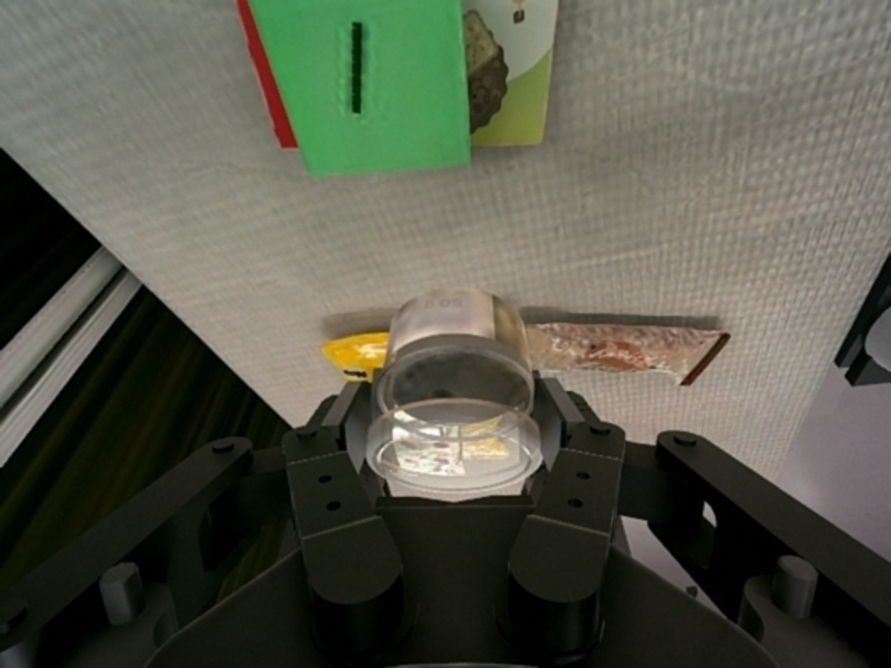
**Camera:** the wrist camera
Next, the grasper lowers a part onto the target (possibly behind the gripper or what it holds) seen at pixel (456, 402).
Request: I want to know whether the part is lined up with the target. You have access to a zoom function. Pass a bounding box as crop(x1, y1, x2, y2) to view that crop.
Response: crop(300, 290, 580, 570)
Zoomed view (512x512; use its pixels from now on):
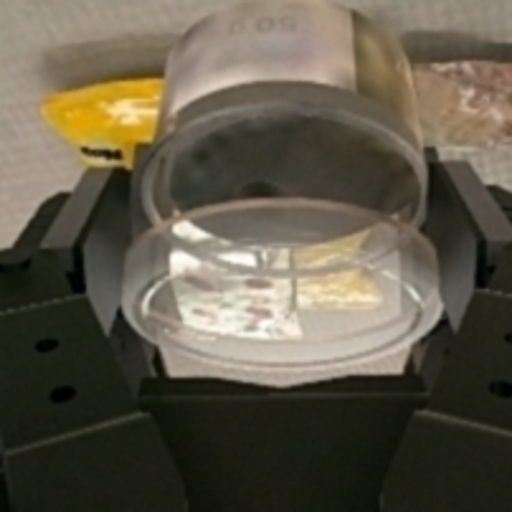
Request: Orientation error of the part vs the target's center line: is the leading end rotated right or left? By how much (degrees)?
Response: Left, 1°
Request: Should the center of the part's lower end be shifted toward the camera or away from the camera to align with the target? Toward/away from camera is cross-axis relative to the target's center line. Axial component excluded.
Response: Toward
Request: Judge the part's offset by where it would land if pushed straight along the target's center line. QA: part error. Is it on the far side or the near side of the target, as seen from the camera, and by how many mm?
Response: Far side, 6 mm
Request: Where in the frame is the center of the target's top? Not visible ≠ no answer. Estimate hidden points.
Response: (285, 205)
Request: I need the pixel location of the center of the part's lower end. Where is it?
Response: (281, 279)
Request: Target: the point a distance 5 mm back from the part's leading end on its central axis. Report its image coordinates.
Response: (281, 303)
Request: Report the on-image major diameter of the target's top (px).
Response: 292 px
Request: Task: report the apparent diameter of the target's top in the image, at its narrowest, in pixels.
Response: 173 px
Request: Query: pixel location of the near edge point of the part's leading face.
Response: (282, 196)
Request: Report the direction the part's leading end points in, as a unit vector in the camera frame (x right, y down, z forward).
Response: [0.01, -0.78, 0.63]
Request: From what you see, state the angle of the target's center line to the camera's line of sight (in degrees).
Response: 55°
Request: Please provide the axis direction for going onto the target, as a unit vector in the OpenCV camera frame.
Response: [0.02, -0.72, 0.70]
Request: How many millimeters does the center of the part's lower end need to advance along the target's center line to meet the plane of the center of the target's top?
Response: 13 mm
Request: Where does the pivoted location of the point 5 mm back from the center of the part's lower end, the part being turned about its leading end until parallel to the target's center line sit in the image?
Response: (281, 302)
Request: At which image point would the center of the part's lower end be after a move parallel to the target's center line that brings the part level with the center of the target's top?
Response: (282, 223)
